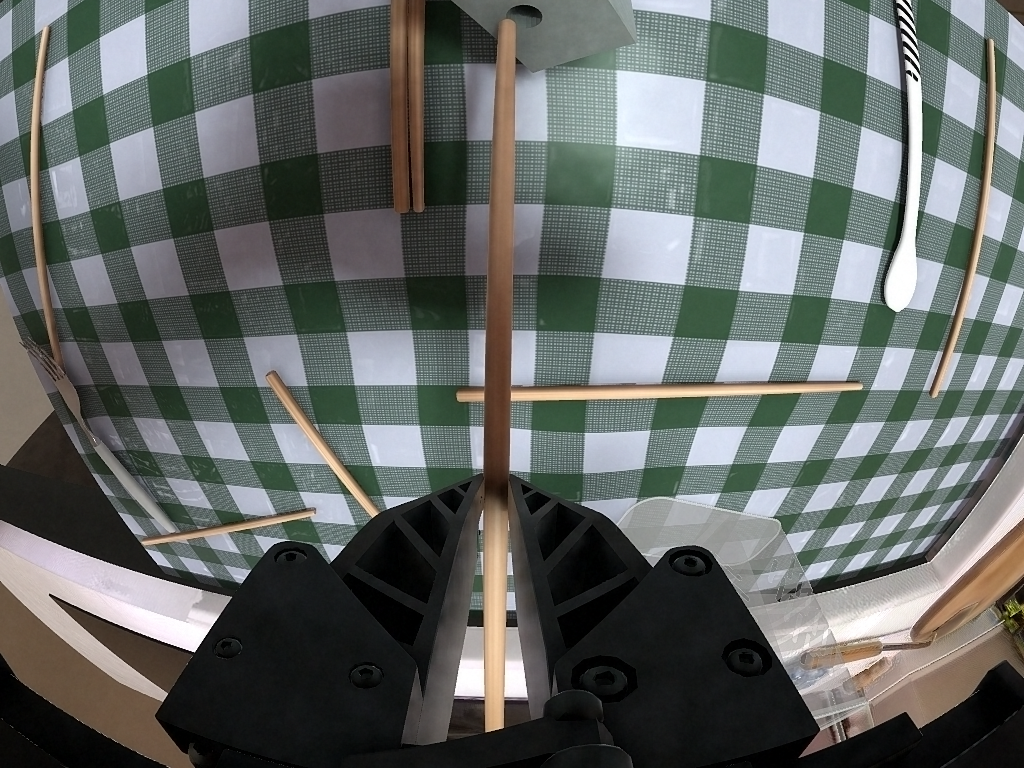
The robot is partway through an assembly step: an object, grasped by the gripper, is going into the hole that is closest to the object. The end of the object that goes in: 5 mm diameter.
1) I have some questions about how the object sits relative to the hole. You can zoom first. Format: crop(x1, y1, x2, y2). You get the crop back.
crop(440, 0, 570, 130)
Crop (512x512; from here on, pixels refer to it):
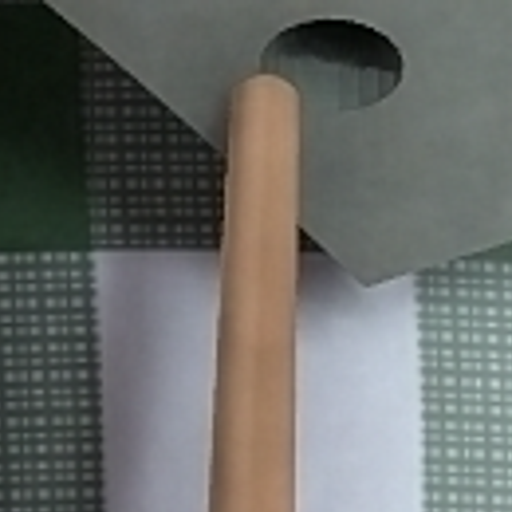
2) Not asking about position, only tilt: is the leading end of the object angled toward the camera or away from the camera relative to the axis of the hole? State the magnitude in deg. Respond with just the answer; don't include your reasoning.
9 degrees toward
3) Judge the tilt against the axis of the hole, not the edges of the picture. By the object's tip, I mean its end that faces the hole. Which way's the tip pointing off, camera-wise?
Toward the camera.
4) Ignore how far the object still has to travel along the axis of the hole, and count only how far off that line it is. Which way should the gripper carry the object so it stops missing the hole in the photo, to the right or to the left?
It should carry it to the right.
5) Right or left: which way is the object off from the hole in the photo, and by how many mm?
Left, 4.3 mm
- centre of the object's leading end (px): (265, 85)
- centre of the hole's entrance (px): (331, 66)
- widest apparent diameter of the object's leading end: 67 px
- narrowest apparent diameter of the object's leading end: 35 px
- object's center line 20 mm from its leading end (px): (257, 326)
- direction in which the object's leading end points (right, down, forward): [0.02, -0.99, -0.16]
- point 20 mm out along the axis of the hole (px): (328, 277)
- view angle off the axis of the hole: 44 degrees
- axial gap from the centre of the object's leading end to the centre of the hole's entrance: 2.3 mm
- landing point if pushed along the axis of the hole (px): (266, 63)
